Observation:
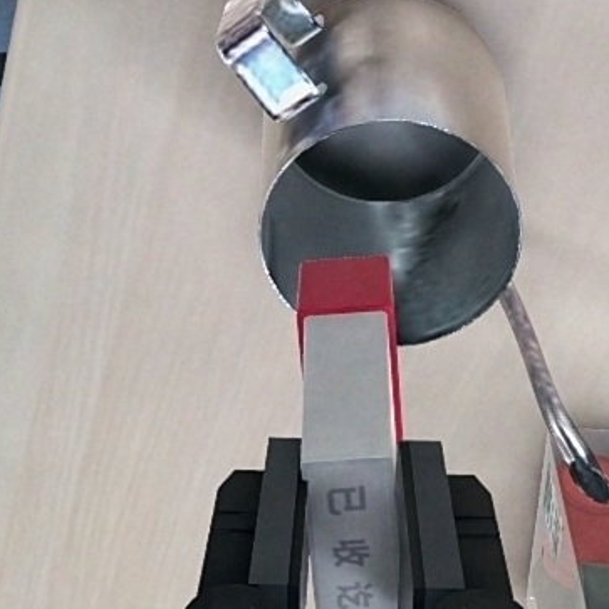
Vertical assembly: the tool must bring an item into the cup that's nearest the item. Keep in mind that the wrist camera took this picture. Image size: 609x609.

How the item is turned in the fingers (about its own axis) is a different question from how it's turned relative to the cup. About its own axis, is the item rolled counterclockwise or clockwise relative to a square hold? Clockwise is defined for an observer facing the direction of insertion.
counterclockwise

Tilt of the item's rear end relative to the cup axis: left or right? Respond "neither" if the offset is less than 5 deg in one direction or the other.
neither

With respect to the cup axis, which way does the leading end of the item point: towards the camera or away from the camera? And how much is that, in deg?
7 deg away

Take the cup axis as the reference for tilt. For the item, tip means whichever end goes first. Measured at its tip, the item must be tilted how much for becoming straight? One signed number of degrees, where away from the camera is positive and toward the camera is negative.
-7°

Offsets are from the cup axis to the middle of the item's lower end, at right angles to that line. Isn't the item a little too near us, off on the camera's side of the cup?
Yes

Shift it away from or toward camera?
Away

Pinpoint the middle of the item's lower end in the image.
(351, 344)

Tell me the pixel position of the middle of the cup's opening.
(390, 238)

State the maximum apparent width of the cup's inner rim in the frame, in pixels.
258

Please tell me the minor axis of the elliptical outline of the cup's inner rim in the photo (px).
222

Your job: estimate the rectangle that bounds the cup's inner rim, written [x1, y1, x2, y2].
[261, 122, 519, 345]

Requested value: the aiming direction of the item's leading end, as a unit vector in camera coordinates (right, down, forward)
[0.00, -0.31, 0.95]

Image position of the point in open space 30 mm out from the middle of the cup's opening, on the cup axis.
(393, 309)

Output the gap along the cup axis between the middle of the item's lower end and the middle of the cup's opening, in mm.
47.9

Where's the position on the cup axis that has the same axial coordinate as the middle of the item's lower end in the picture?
(395, 360)

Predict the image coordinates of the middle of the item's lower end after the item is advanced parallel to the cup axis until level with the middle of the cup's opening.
(352, 224)
